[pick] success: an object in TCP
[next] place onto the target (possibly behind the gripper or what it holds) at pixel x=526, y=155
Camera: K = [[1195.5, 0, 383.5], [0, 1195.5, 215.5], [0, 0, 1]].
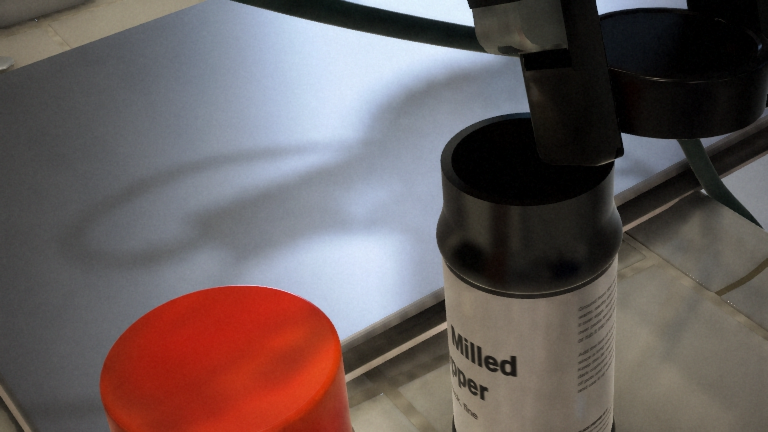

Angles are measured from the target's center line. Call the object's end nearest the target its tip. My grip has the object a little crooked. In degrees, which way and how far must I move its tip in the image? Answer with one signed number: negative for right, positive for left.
-2°
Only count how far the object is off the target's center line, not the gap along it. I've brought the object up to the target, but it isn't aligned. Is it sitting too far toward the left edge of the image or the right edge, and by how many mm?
The right edge, 30.6 mm
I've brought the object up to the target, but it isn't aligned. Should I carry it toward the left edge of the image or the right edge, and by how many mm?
The left edge, 30.6 mm
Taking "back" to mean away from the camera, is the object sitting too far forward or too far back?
too far back
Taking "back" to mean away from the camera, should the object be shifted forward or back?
forward
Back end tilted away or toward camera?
away
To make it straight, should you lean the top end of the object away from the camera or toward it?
toward
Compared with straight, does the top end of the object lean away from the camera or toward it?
away
